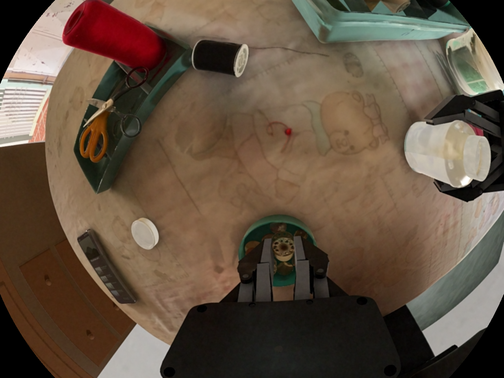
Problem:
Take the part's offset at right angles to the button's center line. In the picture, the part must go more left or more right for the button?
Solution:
More left
